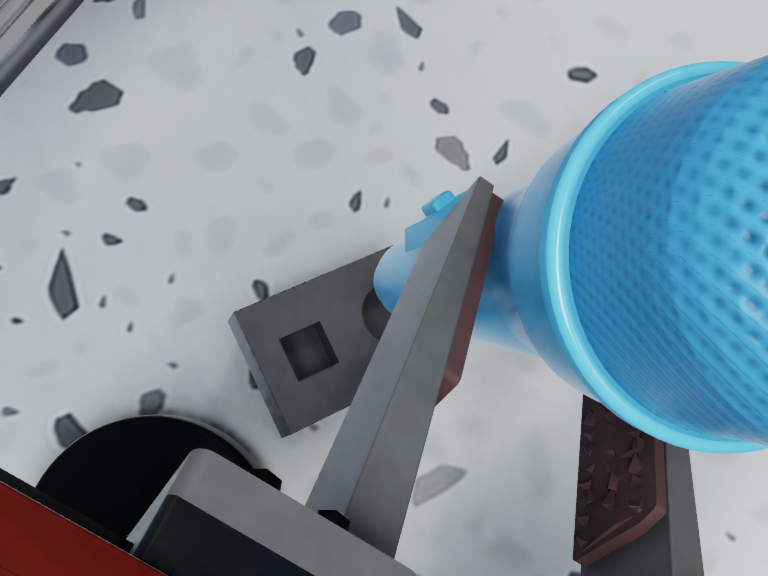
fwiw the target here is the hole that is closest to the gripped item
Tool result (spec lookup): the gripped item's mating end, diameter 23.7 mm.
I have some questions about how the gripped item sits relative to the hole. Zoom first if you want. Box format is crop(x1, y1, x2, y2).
crop(300, 210, 490, 400)
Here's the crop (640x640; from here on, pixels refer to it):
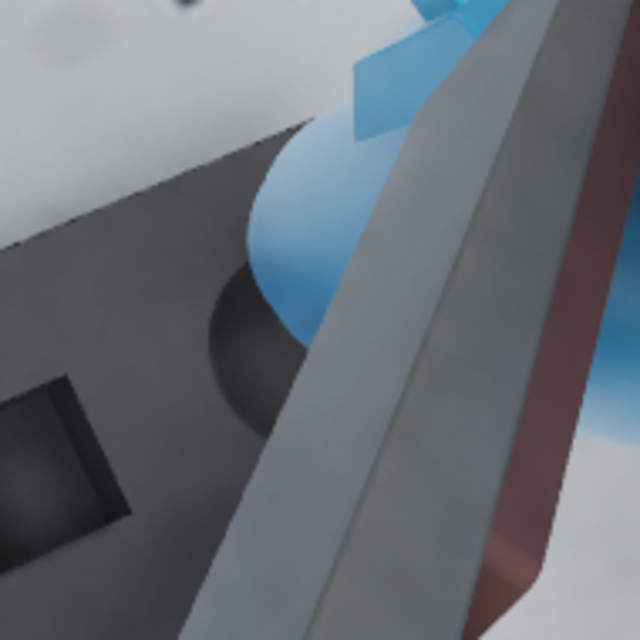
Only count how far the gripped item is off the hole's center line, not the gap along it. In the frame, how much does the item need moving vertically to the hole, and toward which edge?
3.1 mm, toward the bottom edge
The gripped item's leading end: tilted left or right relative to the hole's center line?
right
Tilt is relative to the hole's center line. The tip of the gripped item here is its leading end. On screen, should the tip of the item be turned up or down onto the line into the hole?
down
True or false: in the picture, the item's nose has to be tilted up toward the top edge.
False
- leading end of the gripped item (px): (347, 240)
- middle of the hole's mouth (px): (310, 347)
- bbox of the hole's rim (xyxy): [209, 244, 409, 451]
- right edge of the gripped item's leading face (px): (447, 248)
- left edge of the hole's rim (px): (208, 340)
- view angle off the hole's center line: 21.9°
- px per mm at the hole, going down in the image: 7.9
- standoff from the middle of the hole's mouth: 39.3 mm
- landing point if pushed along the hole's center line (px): (243, 318)
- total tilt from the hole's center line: 14.8°
